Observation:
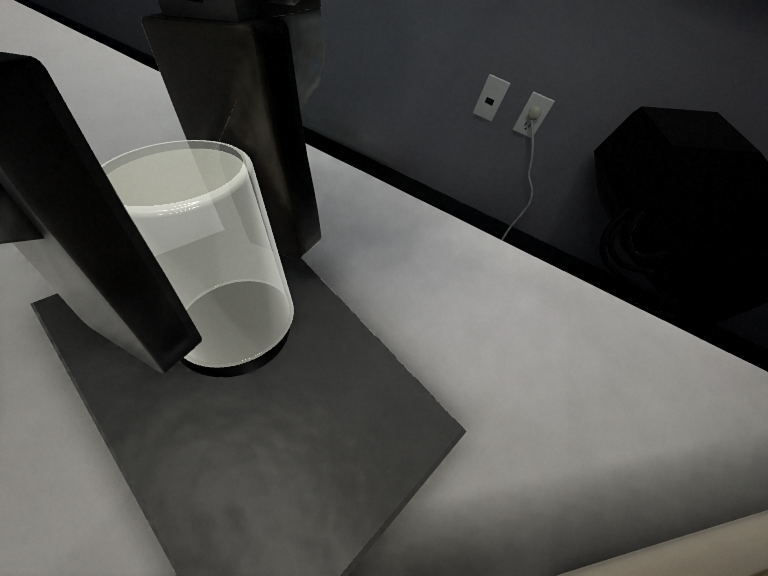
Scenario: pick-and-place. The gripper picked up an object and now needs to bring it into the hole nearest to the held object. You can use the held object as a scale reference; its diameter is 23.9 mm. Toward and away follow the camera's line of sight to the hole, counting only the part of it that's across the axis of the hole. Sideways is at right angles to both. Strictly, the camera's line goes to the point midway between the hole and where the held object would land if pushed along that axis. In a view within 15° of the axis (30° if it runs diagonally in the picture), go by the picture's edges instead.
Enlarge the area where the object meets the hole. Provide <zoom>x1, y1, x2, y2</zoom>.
<zoom>50, 90, 440, 480</zoom>
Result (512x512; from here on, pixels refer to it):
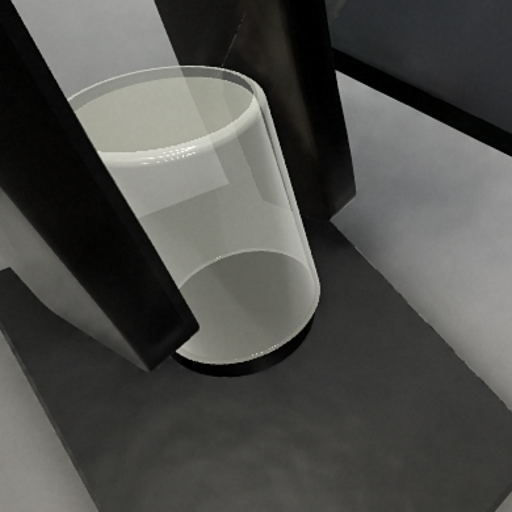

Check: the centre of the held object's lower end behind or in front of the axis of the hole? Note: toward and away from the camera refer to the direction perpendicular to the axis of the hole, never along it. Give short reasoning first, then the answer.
Leading end at (243, 300), hole at (239, 307)
Gap along the axis ≈ 4.8 mm
Pushed straight in, it lands at (246, 314)
Its miss has a component of 8.7 px toward the viewer
Scale that way ≈ 5.09 px/mm
Offset = 8.7 / 5.09 = 1.7 mm
=> In front

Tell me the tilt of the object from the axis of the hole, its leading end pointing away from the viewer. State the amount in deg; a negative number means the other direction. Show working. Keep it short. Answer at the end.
If it were straight, the object would be seen about 32° from end-on
It's seen about 44° from end-on
Its back end leans 44 - 32 = 12° away from the viewer, so its leading end points toward the viewer
=> -12

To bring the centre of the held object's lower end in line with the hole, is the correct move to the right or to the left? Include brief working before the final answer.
Leading end at (243, 300), hole at (239, 307)
Gap along the axis ≈ 4.8 mm
Pushed straight in, it lands at (246, 314)
Its miss has a component of 5.3 px to the right
Scale that way ≈ 6.5 px/mm
Offset = 5.3 / 6.5 = 0.8 mm
=> Left

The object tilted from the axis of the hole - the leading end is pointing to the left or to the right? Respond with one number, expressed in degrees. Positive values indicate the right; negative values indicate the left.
8

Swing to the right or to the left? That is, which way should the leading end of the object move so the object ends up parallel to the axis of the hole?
Left

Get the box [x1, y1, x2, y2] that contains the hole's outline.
[156, 249, 315, 376]

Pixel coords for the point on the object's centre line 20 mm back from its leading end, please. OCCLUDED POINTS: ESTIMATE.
(200, 200)

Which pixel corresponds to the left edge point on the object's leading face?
(161, 324)

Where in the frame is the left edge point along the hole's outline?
(155, 324)

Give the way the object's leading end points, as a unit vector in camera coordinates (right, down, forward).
[-0.03, 0.70, 0.71]

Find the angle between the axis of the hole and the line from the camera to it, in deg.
31 deg

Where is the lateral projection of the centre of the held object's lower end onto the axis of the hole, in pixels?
(236, 292)

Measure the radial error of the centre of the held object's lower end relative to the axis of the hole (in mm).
1.9 mm
